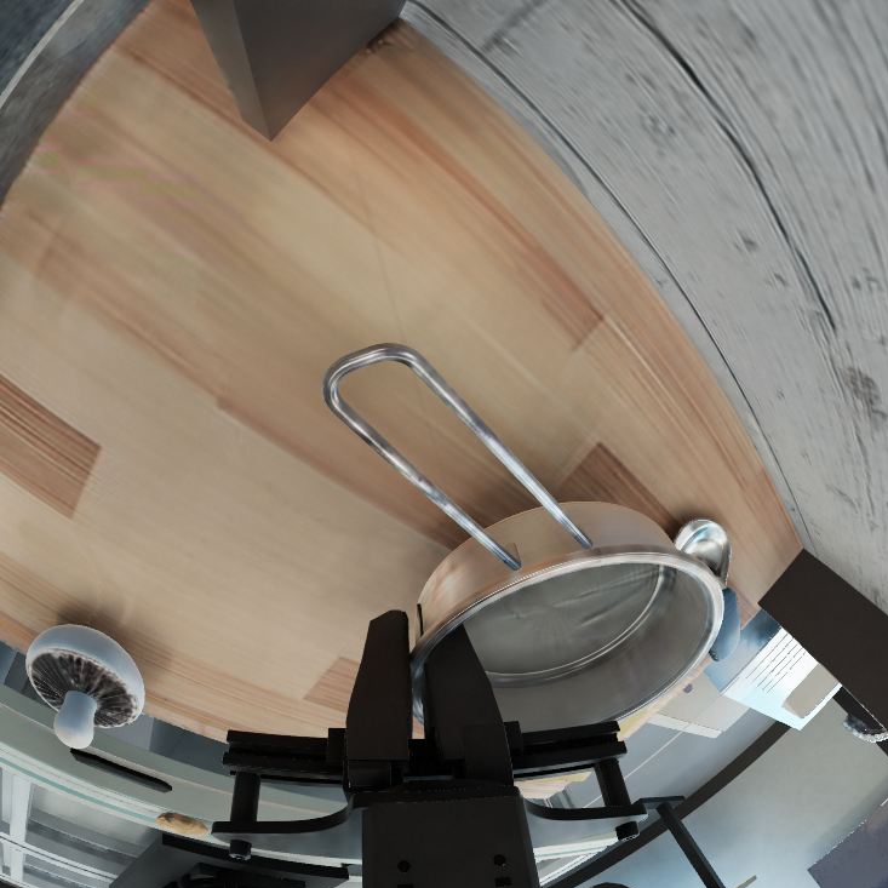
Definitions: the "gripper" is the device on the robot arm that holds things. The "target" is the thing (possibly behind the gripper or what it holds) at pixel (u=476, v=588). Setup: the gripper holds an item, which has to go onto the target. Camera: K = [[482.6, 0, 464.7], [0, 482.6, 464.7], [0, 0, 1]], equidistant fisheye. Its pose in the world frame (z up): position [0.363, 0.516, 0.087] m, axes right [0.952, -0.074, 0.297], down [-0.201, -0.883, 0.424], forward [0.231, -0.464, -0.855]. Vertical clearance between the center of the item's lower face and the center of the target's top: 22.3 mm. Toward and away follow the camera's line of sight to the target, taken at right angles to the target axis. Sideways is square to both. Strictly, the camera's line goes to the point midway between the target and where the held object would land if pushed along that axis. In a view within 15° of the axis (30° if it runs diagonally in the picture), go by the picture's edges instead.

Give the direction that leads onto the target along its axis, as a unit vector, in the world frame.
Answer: [0.00, 0.00, -1.00]
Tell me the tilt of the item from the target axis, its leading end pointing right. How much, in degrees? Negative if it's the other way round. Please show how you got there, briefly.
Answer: Leading end at [549, 604]
30 mm back along its center line: [575, 678]
If it were straight, that would be at [592, 668]
The difference has a component of 19.7 px left
At about 3.49 px/mm, that's 19.7 / 3.49 = 5.6 mm
Its rear end leans asin(5.6 / 30) = 11° that way, so its leading end points right
Final answer: 11
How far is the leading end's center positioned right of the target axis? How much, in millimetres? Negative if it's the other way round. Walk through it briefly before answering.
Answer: Leading end at [549, 604], target at [476, 588]
Gap along the axis ≈ 22.3 mm
Pushed straight on, it lands at [522, 564]
Its miss has a component of 52.2 px right
Scale that way ≈ 2.78 px/mm
Offset = 52.2 / 2.78 = 18.8 mm
Final answer: 18.8
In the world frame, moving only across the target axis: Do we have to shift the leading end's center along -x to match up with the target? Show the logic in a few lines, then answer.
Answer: Move right ≈ -18.8 mm, along [0.94, 0.35, 0.00]
Move farther from the camera ≈ -1.4 mm, along [0.35, -0.94, 0.00]
x: -18.8 × 0.94 + -1.4 × 0.35 = -18.2 mm
Final answer: Yes
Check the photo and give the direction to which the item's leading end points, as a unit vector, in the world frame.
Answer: [0.17, 0.09, -0.98]
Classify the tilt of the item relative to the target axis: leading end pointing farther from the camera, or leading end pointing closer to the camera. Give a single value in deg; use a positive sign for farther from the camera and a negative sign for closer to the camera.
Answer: -1
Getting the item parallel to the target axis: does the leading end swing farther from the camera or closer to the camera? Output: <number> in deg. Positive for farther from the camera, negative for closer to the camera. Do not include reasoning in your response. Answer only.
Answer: 1
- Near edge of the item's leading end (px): [503, 515]
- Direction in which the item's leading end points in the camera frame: [-0.14, -0.53, 0.84]
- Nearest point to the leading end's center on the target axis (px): [497, 630]
